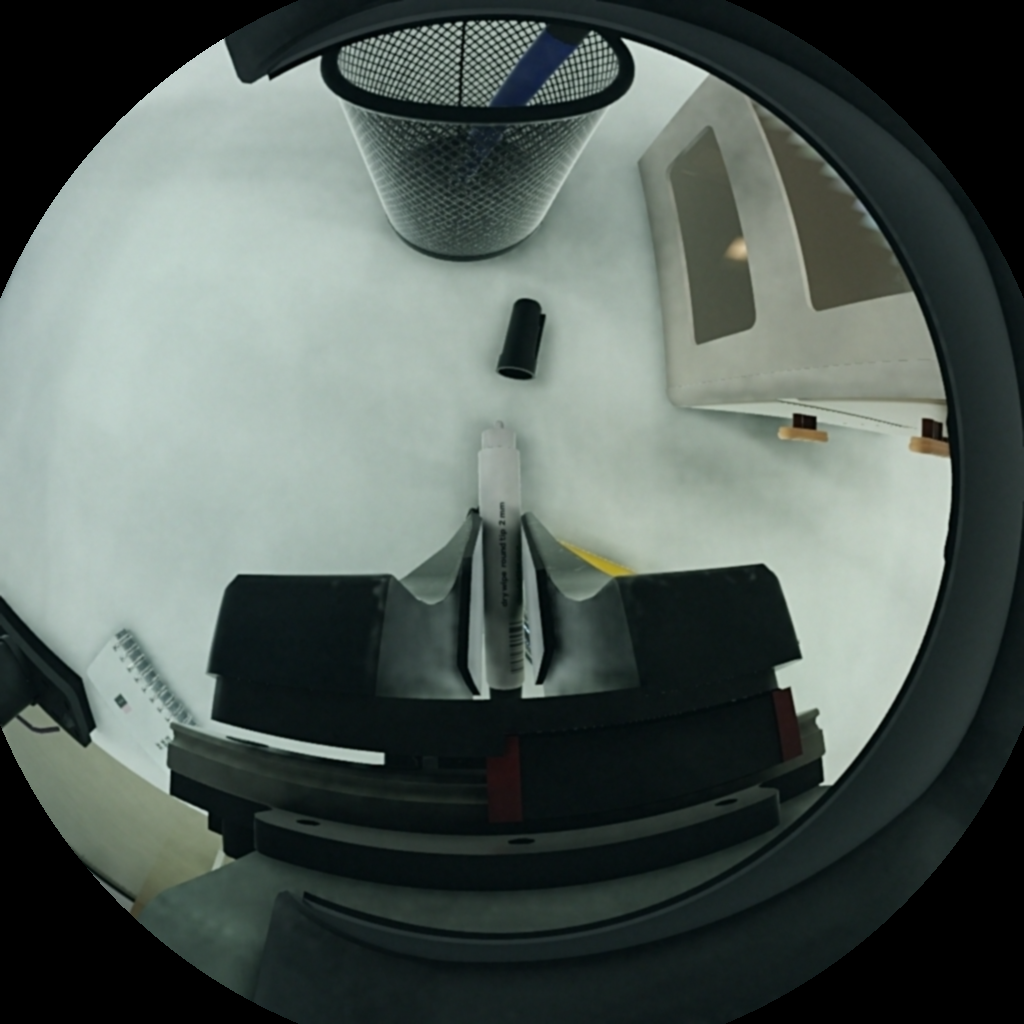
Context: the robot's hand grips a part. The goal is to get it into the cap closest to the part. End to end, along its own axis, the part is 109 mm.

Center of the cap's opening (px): x=515, y=374
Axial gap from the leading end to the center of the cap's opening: 21 mm
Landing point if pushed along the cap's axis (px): x=507, y=371
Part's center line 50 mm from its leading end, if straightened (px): x=478, y=546

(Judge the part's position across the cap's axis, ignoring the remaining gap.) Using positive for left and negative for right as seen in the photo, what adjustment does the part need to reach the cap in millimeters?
-3 mm

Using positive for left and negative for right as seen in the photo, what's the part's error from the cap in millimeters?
+3 mm

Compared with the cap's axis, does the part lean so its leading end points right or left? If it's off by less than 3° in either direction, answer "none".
Left

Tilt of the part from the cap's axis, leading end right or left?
Left

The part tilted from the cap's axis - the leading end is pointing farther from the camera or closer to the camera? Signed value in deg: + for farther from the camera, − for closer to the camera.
10
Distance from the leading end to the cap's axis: 4 mm
